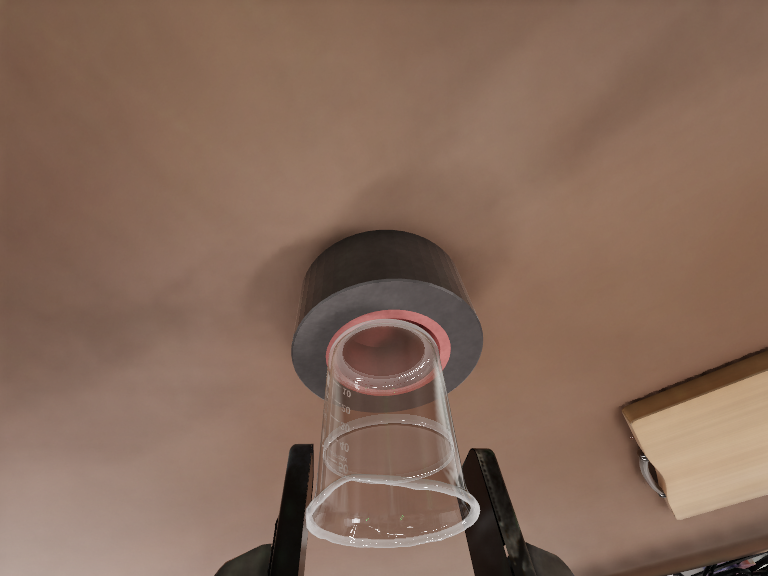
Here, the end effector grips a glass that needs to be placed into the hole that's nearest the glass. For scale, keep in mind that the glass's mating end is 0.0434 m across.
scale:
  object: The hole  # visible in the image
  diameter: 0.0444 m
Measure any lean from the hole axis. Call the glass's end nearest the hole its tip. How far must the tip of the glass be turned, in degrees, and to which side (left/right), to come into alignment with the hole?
3 degrees, left
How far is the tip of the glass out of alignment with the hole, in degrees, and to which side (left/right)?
3 degrees, right
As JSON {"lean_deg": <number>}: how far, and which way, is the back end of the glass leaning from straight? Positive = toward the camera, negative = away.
{"lean_deg": -3}
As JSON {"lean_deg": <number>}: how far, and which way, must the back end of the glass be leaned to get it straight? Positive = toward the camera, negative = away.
{"lean_deg": 3}
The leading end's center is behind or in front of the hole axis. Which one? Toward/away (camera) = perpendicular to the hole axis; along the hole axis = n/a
in front
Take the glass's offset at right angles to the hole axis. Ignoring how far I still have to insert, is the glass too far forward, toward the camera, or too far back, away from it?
It's too far forward.
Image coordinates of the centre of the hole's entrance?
(388, 357)
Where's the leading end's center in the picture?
(383, 351)
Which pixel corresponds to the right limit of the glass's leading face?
(433, 347)
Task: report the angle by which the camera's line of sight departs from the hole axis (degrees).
48°
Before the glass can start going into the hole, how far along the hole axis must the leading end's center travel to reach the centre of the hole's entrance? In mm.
4.4 mm
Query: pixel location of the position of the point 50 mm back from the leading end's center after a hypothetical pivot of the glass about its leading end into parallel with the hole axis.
(397, 477)
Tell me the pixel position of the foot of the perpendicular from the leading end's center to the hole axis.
(389, 365)
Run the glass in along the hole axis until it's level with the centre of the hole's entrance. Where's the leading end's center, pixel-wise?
(382, 343)
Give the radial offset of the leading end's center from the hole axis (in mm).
9.0 mm
